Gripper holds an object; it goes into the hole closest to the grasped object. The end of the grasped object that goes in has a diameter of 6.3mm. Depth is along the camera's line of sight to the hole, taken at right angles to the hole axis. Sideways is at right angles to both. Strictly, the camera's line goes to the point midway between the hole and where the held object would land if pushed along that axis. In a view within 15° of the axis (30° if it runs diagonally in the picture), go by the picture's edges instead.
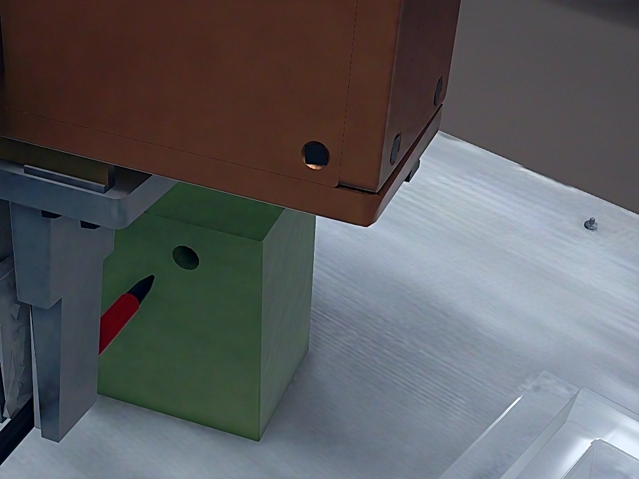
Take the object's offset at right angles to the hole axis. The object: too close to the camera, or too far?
Too close

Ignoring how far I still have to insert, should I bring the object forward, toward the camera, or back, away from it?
I should bring it back.

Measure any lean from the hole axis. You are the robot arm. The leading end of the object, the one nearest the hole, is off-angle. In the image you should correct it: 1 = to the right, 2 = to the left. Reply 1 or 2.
2

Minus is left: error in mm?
-3.9 mm

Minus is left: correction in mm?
3.9 mm

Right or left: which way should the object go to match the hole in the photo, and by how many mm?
Right, 3.9 mm
